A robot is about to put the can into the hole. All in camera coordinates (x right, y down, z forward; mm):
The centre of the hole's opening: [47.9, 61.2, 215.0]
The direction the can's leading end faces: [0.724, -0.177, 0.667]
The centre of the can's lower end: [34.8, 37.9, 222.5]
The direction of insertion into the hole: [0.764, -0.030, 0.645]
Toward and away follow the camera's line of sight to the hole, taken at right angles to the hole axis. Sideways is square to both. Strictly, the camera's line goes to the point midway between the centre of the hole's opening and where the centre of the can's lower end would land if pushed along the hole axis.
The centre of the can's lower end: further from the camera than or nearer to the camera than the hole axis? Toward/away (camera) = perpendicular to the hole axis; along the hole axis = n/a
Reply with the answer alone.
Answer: further
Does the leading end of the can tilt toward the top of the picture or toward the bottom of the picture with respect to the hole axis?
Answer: up
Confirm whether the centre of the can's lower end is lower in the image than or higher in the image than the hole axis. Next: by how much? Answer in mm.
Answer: 27.0 mm higher
